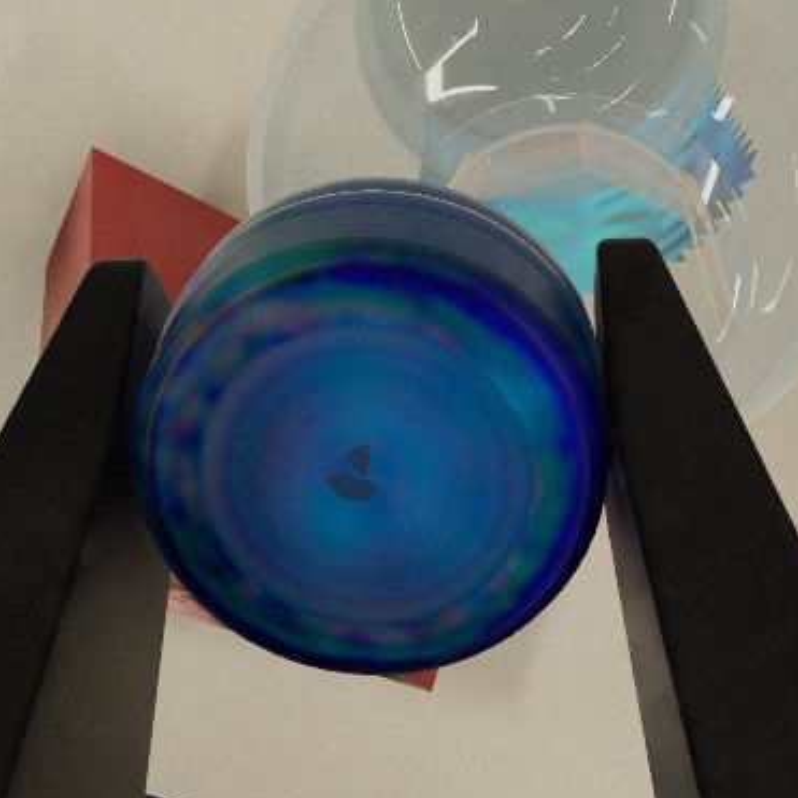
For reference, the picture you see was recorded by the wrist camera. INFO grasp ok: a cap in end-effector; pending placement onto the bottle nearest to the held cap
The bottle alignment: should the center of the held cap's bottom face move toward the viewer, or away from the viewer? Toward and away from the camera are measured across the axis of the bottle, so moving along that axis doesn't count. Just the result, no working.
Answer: toward
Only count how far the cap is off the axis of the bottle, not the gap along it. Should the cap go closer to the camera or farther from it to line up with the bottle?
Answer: Closer
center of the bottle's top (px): [572, 317]
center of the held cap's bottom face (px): [383, 382]
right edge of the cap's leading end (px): [600, 392]
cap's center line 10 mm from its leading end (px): [372, 441]
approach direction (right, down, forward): [0.07, -0.32, 0.95]
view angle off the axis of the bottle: 21°
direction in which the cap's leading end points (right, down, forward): [0.06, -0.33, 0.94]
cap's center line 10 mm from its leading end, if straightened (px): [371, 440]
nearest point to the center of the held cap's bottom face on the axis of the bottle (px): [579, 377]
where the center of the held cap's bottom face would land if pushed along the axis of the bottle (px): [394, 323]
